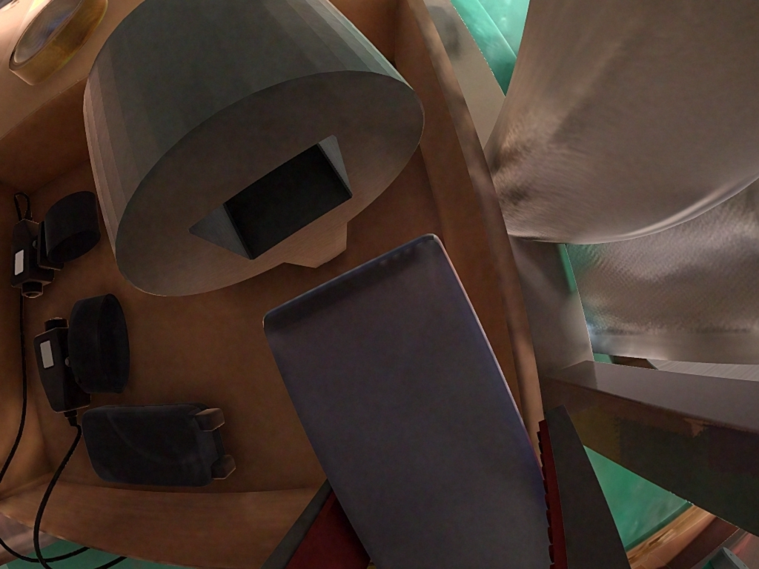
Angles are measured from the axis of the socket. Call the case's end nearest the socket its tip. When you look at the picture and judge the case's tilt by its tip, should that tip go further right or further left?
The tip should go further left.
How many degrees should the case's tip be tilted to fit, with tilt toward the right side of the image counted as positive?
-8°
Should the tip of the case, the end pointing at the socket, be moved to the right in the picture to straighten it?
No
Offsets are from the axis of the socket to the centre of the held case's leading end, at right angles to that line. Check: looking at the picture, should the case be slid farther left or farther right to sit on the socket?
Farther left
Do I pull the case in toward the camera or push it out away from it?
Push it out away from the camera, 4.4 mm.
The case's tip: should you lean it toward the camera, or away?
toward
